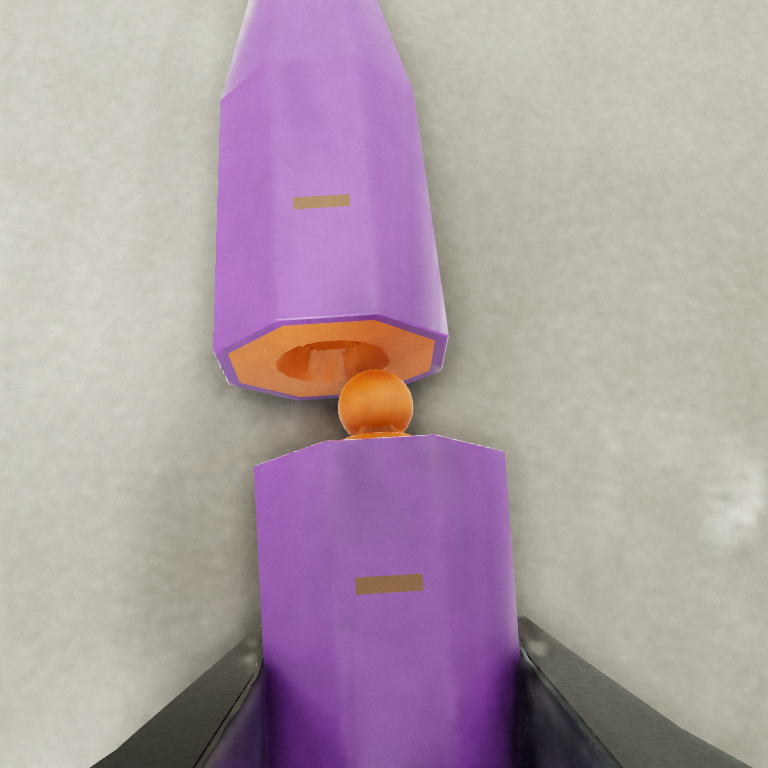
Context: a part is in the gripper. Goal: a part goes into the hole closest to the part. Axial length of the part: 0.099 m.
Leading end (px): [373, 372]
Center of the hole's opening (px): [333, 361]
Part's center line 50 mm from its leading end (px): [395, 733]
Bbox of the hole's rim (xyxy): [278, 340, 387, 380]
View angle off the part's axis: 70°
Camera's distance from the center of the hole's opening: 13.7 cm
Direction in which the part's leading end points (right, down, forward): [-0.06, -0.94, 0.33]
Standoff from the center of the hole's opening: 2.9 mm
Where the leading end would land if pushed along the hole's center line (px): [372, 353]
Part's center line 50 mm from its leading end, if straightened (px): [399, 733]

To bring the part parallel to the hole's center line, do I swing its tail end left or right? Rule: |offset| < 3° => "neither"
neither

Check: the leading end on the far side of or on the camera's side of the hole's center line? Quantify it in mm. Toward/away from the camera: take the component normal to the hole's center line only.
Camera's side, 2.3 mm

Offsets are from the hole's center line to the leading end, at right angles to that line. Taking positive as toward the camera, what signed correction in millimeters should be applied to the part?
-2.3 mm

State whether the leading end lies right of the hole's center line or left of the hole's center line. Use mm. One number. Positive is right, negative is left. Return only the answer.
5.8

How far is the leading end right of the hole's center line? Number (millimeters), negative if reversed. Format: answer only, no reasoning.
5.8
